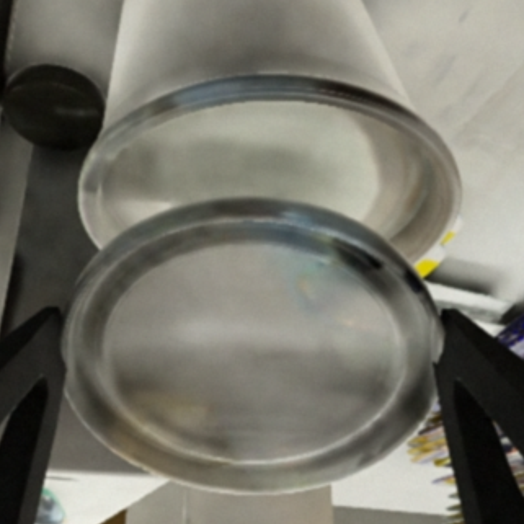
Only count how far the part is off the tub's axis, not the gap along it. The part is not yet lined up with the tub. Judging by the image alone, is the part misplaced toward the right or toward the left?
Toward the left
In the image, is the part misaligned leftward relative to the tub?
Yes
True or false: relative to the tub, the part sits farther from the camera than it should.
True
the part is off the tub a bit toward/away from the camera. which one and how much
away, 8.1 mm
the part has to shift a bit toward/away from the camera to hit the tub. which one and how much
toward, 8.1 mm
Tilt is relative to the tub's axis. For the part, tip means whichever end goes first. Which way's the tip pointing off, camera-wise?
Away from the camera.
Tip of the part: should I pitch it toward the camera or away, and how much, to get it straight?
Toward, 23°
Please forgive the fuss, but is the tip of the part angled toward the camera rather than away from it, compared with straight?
No
